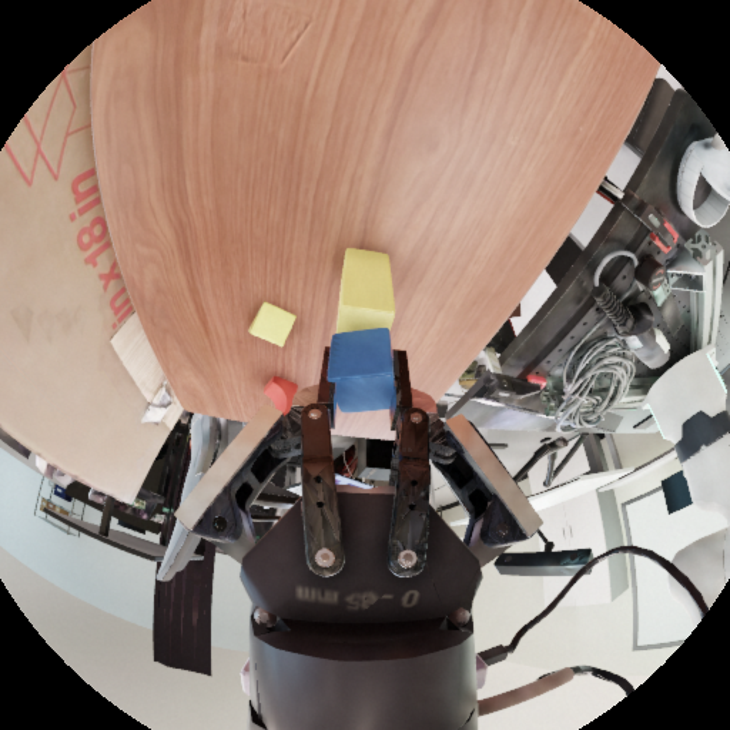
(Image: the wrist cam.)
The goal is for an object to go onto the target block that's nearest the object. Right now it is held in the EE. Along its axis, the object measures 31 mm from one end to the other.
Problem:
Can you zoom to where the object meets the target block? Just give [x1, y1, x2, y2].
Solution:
[320, 290, 470, 440]
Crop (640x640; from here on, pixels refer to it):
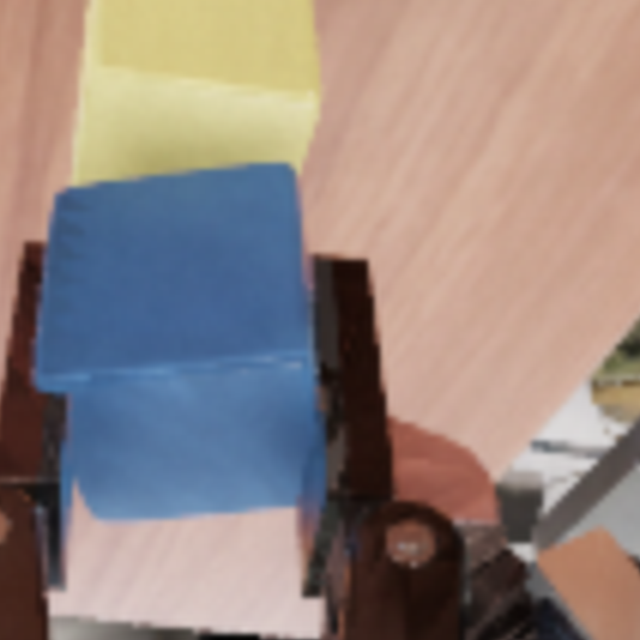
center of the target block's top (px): (189, 170)

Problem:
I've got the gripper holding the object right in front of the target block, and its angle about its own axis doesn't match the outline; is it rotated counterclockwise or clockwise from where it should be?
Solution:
It's rotated 19° counterclockwise from where it should be.

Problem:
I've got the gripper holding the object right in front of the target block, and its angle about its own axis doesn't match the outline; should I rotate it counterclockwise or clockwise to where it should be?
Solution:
Rotate it 19° clockwise.

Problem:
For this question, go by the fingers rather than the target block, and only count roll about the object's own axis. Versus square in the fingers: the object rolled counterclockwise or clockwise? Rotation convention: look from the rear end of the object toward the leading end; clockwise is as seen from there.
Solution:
counterclockwise

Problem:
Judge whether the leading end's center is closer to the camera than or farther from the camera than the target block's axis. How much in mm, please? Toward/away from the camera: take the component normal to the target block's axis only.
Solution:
farther, 7 mm

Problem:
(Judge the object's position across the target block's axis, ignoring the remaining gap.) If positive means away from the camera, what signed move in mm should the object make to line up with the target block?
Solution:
-7 mm

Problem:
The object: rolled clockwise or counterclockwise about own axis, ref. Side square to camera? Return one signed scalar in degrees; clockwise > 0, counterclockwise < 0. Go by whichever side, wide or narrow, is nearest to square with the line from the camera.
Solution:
-9
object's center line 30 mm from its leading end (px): (190, 445)
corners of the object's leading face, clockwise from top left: (49, 182), (295, 153), (317, 316), (102, 338)
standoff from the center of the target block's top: 8 mm
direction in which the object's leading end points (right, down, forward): [0.00, -0.76, 0.65]
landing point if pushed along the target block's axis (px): (191, 208)
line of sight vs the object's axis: 47 degrees
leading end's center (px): (191, 253)
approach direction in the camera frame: [0.00, -0.80, 0.60]

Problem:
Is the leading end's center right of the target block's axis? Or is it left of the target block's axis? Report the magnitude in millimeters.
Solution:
0 mm

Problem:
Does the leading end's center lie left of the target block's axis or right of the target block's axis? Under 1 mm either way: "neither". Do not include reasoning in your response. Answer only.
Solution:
neither
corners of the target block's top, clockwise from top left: (89, 72), (327, 103), (274, 254), (65, 231)

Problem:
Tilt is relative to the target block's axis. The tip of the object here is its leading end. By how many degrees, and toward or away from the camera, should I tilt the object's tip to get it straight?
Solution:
3 degrees, toward the camera.

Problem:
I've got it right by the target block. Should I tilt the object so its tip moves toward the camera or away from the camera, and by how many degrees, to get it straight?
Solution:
Tip toward the camera, 3°
